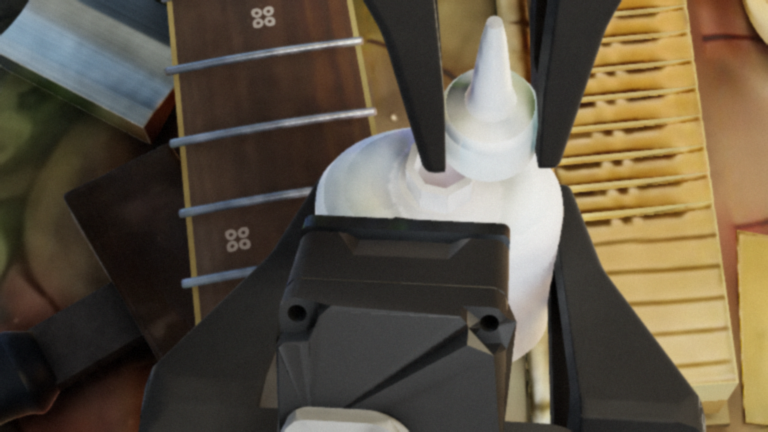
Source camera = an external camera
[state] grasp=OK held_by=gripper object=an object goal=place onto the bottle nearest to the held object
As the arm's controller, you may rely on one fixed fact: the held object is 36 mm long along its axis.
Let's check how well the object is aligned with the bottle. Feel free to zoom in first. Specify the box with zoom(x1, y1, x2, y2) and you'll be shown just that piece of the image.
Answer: zoom(320, 0, 610, 290)
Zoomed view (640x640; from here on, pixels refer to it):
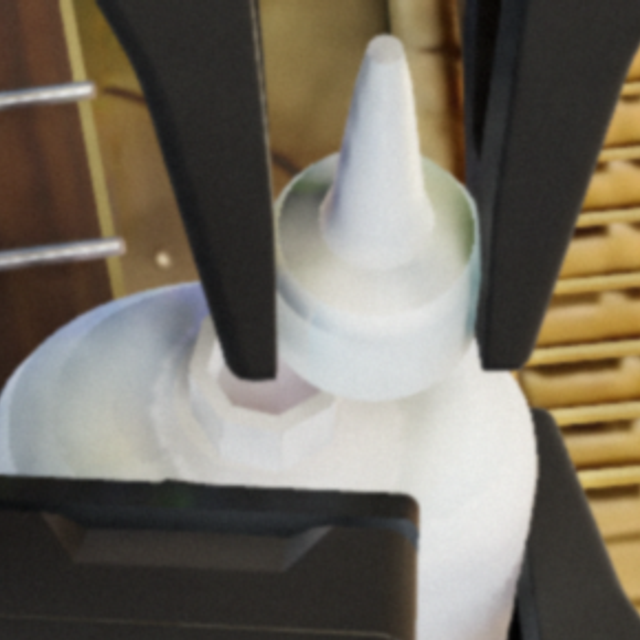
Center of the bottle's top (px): x=268, y=360
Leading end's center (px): x=372, y=305
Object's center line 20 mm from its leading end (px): x=379, y=169
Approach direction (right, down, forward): [0.04, 0.37, 0.93]
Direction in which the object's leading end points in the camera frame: [0.04, 0.43, 0.90]
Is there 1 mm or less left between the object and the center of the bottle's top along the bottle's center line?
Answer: No
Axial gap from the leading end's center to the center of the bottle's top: 4.0 mm
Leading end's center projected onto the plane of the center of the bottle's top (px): x=370, y=327
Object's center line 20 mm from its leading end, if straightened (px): x=378, y=186
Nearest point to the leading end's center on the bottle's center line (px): x=267, y=338
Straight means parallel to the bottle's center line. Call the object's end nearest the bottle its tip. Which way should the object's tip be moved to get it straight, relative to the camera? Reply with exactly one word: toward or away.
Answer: away
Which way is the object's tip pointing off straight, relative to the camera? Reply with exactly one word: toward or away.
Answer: toward
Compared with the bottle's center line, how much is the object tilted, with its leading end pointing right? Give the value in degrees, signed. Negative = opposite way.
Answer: 0
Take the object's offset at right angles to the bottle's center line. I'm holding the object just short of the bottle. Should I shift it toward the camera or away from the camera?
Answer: I should shift it toward the camera.
